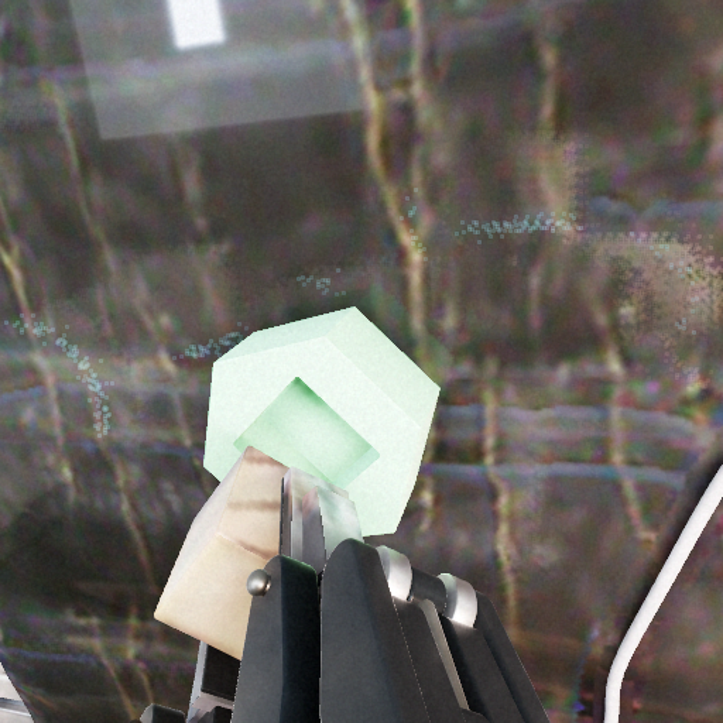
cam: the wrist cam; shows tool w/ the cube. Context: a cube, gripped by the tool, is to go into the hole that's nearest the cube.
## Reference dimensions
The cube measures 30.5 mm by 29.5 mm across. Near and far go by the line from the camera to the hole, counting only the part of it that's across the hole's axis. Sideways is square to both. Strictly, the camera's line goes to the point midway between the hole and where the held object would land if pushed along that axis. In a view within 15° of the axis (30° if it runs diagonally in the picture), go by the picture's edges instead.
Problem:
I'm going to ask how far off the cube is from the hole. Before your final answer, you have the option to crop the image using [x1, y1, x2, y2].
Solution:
[80, 330, 440, 690]
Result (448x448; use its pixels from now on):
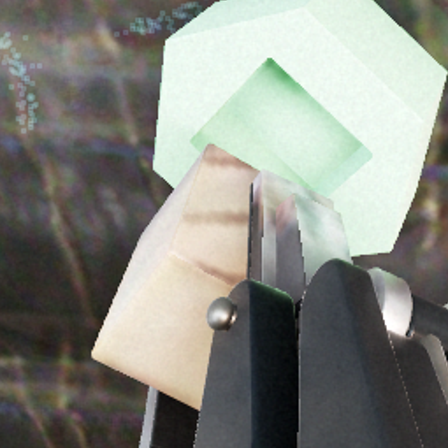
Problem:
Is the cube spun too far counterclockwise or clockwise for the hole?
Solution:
Counterclockwise
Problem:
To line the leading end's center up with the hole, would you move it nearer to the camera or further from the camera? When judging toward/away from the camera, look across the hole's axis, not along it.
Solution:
Nearer
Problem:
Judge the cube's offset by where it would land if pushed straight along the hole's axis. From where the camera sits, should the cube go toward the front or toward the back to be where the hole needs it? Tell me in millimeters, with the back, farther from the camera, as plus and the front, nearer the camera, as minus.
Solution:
-6 mm
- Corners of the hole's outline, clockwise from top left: [269, 55], [375, 155], [286, 233], [188, 141]
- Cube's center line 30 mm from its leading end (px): [204, 328]
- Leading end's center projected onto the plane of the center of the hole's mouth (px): [273, 168]
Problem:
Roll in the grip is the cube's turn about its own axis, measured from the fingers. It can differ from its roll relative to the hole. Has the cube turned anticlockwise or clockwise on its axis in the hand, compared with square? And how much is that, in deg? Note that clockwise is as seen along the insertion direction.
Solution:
0 degrees
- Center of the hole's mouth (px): [278, 148]
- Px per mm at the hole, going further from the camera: 3.4
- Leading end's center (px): [233, 222]
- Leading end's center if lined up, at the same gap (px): [238, 200]
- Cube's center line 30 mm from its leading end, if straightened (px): [165, 315]
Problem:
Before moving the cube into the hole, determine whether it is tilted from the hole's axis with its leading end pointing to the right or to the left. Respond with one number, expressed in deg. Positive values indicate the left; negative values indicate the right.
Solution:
+14
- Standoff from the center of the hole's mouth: 23 mm
